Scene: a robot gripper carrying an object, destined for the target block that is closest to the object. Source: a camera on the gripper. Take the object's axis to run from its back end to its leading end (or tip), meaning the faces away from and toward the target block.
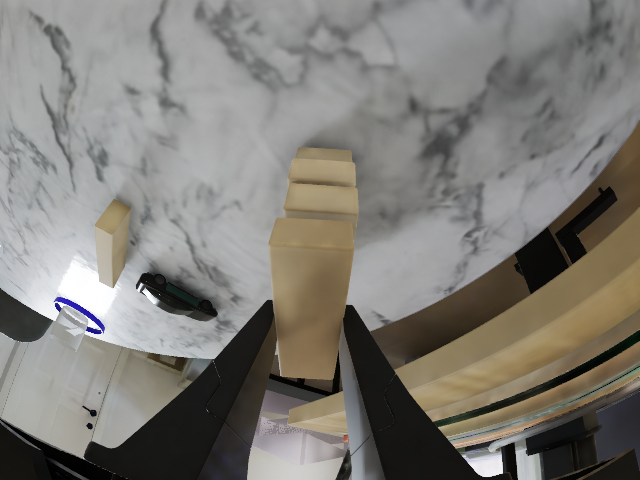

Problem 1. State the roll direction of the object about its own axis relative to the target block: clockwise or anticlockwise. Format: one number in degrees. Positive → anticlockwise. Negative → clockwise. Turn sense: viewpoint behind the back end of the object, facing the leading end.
-0.1
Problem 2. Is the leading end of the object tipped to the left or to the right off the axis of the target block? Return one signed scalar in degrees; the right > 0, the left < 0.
-1.1
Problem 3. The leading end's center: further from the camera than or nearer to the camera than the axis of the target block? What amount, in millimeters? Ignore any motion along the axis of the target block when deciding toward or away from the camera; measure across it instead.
nearer, 3 mm
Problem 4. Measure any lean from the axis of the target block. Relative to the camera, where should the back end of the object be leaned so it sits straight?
Away from the camera
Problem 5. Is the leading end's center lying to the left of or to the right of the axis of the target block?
left
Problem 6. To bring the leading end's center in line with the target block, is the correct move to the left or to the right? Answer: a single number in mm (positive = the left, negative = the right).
-2
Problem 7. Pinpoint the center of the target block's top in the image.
[317, 278]
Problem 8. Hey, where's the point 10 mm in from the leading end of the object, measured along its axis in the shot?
[308, 321]
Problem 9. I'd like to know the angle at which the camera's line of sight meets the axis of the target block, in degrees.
53.8°
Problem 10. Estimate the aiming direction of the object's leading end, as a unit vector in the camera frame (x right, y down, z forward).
[0.03, -0.58, 0.82]
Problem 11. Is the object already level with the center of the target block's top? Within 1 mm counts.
no
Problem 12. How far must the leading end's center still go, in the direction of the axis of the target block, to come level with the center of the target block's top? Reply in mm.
13 mm
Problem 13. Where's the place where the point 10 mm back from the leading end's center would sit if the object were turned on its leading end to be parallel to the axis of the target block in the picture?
[308, 324]
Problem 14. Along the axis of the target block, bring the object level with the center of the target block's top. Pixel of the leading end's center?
[313, 274]
